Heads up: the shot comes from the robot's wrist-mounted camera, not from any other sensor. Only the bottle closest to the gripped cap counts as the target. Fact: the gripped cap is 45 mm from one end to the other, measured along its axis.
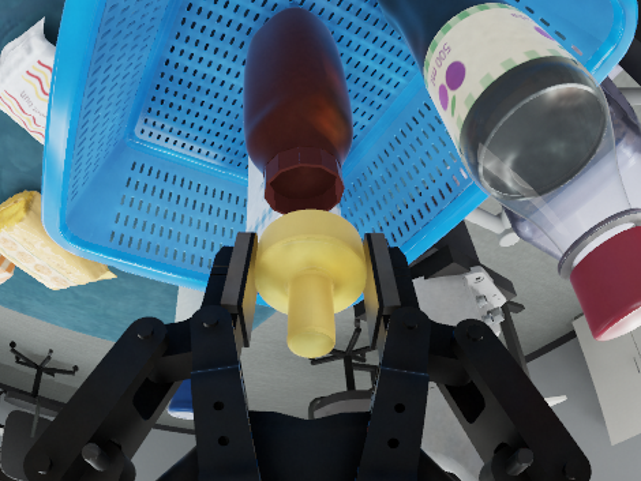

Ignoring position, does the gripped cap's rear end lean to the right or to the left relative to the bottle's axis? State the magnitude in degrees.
3° left

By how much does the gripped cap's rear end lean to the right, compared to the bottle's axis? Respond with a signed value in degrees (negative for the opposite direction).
-3

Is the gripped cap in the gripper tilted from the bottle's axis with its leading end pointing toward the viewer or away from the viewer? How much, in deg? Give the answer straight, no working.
16° away

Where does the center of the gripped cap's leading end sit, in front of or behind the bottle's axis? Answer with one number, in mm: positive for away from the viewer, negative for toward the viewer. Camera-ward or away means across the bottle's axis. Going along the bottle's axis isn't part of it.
2

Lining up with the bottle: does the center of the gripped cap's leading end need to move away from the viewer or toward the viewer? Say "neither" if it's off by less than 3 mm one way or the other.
neither

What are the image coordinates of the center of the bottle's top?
[304, 192]

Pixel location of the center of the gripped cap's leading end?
[310, 252]

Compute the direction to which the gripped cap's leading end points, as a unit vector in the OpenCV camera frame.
[0.02, -0.49, 0.87]

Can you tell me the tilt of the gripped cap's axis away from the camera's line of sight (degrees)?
40

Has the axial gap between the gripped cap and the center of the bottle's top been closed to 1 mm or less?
No

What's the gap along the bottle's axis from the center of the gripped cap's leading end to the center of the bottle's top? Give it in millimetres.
30 mm

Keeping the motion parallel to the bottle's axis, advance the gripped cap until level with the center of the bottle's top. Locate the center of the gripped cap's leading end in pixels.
[304, 195]

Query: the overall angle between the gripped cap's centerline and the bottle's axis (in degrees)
16
